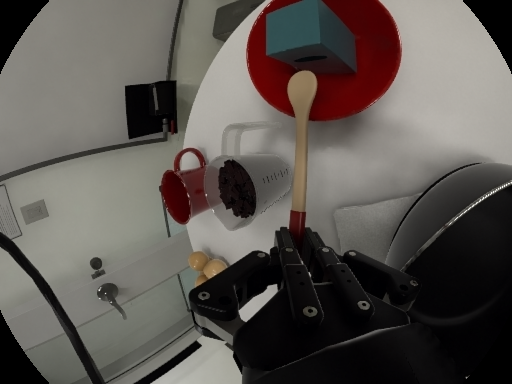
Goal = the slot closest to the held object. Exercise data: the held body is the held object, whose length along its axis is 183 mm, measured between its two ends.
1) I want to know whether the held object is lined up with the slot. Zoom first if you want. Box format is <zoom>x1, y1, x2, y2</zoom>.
<zoom>190, 20, 390, 220</zoom>
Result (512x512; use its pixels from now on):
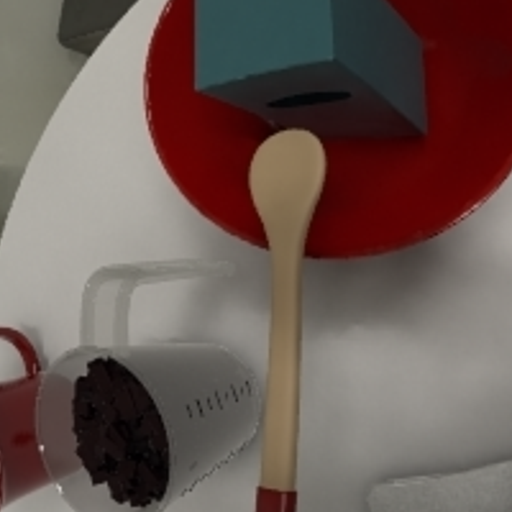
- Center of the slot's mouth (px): (307, 99)
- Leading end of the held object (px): (285, 132)
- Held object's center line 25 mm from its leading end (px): (286, 197)
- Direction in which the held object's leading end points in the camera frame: [0.04, -0.99, -0.12]
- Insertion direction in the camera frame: [0.02, -0.94, -0.33]
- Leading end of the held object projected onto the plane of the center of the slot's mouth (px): (284, 93)

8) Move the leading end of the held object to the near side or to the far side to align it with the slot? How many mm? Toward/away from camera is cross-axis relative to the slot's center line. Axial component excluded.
Can't tell exactly from this view: probably between 1 mm to the near side and 11 mm to the far side. I'd look again from closer, or from another side.

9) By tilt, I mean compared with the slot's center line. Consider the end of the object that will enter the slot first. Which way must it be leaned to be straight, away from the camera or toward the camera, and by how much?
Toward the camera, 13°

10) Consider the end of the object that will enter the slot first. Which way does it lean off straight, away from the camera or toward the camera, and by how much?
Away from the camera, 13°

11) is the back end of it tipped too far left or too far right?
right

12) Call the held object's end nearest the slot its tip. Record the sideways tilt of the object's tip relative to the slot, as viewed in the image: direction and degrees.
Left, 2°
